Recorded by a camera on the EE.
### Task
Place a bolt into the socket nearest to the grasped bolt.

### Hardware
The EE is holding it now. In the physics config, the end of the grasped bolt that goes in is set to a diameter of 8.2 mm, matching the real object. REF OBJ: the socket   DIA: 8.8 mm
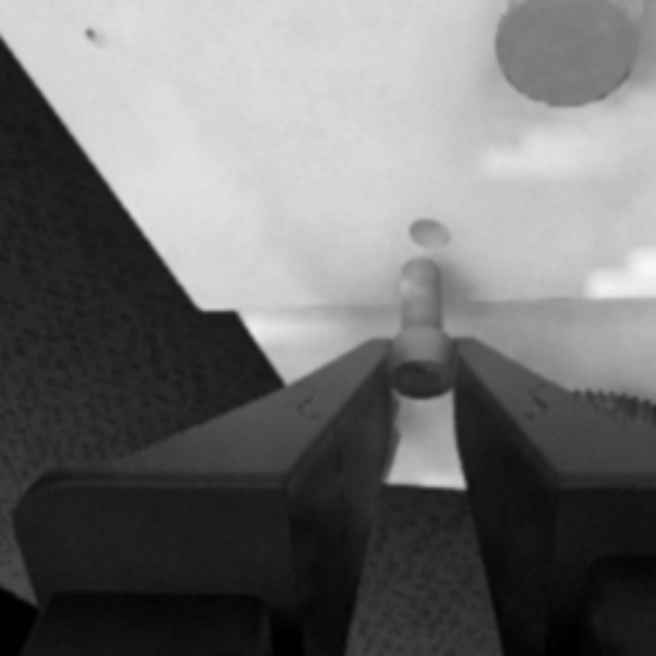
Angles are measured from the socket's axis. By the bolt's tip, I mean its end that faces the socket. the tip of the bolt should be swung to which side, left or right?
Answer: right
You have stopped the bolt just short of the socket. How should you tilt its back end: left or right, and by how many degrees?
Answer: Left, 14°
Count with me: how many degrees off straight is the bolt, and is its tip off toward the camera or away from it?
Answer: 4 degrees, away from the camera.
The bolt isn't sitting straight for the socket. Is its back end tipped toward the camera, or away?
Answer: Toward
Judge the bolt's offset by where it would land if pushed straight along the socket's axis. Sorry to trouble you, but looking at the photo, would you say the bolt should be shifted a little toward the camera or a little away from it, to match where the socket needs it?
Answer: toward
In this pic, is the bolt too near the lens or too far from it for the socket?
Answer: Too far
